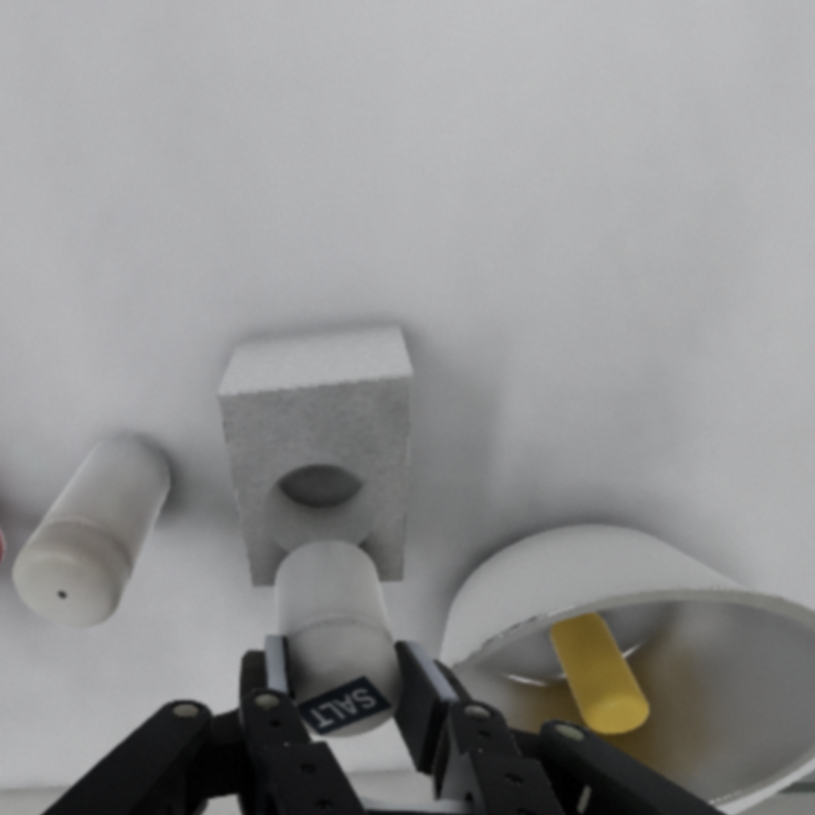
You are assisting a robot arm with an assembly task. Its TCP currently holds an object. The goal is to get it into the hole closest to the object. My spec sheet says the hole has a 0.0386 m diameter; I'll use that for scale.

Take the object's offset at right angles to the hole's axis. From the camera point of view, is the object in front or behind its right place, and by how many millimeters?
Behind, 23.2 mm

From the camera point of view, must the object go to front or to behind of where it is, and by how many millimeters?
To front, 23.2 mm

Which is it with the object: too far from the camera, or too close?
Too far from the camera, 23.2 mm.

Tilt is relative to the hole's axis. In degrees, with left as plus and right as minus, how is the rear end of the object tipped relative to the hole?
-5°

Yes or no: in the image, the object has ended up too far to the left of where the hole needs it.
No
